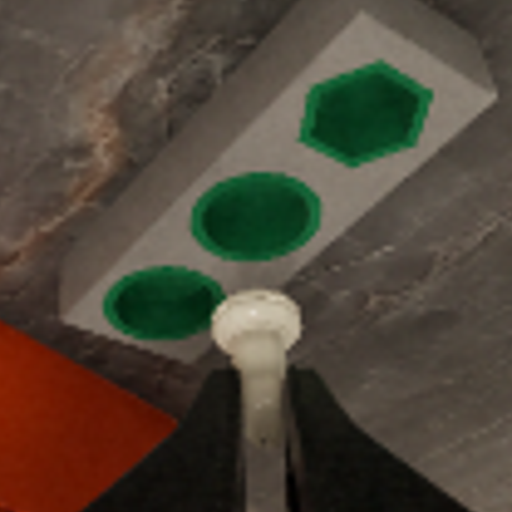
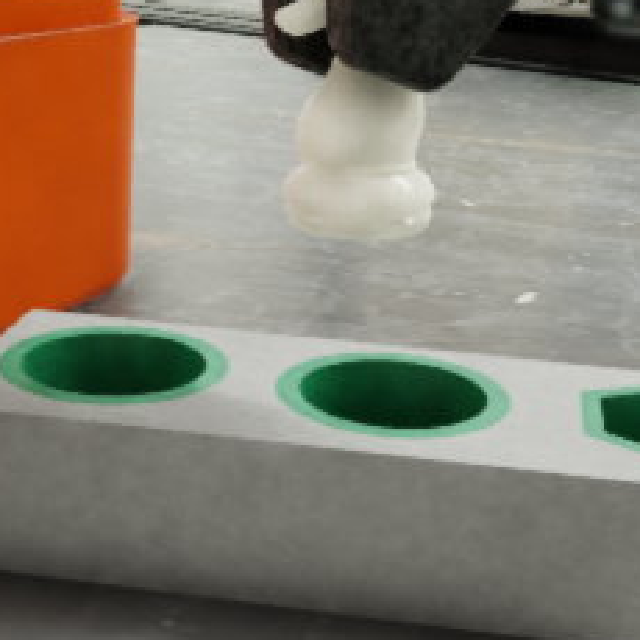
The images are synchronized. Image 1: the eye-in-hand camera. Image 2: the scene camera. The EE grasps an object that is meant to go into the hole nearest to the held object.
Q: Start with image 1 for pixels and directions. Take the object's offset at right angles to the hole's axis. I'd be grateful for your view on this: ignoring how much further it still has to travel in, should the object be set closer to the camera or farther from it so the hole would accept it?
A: closer
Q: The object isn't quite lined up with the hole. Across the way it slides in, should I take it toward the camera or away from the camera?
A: toward
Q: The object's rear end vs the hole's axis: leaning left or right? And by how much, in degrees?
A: Left, 1°
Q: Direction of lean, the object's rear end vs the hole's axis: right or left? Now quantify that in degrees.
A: Left, 1°
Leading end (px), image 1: (255, 312)
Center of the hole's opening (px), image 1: (256, 219)
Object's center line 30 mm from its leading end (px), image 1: (267, 439)
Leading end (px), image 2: (357, 223)
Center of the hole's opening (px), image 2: (393, 392)
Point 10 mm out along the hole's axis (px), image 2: (398, 315)
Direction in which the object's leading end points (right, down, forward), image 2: [-0.03, 0.99, 0.16]
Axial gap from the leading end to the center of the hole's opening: 0.0215 m
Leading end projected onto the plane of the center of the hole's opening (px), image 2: (347, 391)
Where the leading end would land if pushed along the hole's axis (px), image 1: (246, 235)
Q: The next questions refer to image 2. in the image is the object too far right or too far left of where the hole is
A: too far left
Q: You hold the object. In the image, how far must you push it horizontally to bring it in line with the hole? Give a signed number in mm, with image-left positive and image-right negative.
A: -5.7 mm
